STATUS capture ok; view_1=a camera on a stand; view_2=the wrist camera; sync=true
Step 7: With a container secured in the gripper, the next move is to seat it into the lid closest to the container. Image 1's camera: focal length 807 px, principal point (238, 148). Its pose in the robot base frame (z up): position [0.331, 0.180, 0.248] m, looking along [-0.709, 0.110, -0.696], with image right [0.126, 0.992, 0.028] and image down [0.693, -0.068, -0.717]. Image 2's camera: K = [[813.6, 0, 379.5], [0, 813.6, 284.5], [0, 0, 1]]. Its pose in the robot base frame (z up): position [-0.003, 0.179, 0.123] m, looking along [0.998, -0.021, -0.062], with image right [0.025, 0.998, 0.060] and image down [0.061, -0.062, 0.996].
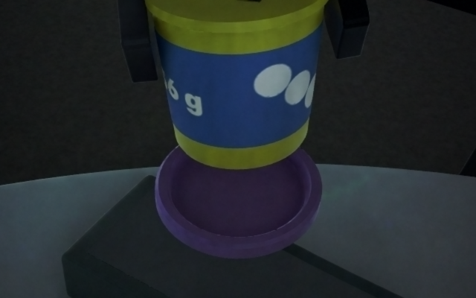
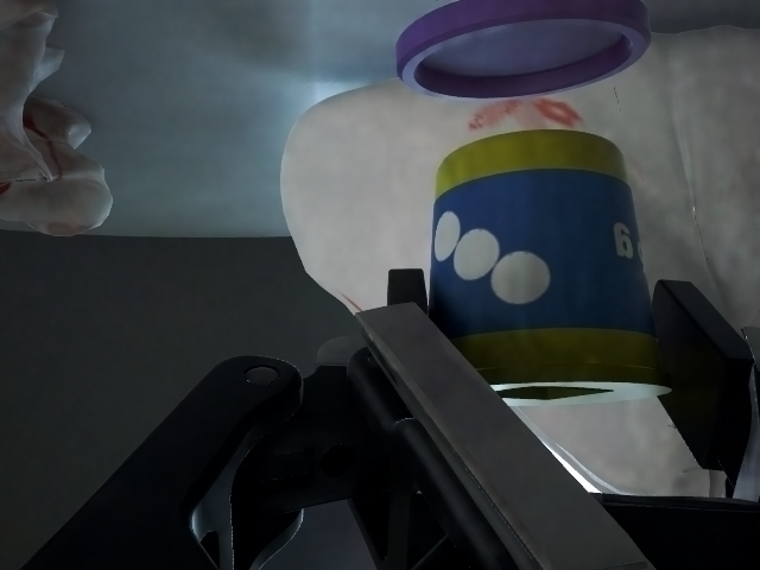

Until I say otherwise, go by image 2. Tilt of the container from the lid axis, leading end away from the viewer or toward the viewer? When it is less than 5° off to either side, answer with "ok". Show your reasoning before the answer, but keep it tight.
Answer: If it were straight, the container would be seen about 79° from end-on
It's seen about 69° from end-on
Its tail end leans 79 - 69 = 10° toward the viewer, so its leading end points away from the viewer
So: Away
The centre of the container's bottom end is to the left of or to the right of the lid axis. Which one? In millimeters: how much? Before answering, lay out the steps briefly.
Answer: Leading end at (528, 165), lid at (520, 65)
Gap along the axis ≈ 20.9 mm
Pushed straight in, it lands at (520, 66)
Its miss has a component of 0.5 px to the right
Scale that way ≈ 4.93 px/mm
Offset = 0.5 / 4.93 = 0.1 mm
So: 0.1 mm right
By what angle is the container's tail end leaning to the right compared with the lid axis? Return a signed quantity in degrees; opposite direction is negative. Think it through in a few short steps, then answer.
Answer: Leading end at (528, 165)
30 mm back along its center line: (535, 308)
If it were straight, that would be at (538, 311)
The difference has a component of 2.5 px to the left
At about 5.08 px/mm, that's 2.5 / 5.08 = 0.5 mm
Its tail end leans asin(0.5 / 30) = 1° that way, so its leading end points to the right
So: -1
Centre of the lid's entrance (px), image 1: (238, 180)
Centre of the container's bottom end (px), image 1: (241, 132)
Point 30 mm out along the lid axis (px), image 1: (241, 106)
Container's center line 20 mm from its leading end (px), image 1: (239, 70)
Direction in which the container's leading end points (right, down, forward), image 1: [0.04, 0.82, 0.57]
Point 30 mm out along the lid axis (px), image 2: (530, 209)
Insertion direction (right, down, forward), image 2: [-0.06, -1.00, 0.06]
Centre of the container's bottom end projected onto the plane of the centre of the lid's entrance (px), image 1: (239, 182)
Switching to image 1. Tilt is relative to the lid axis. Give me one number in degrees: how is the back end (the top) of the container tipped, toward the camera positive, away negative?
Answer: -9°
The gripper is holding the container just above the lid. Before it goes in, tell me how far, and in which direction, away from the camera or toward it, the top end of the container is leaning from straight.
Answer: 9 degrees, away from the camera
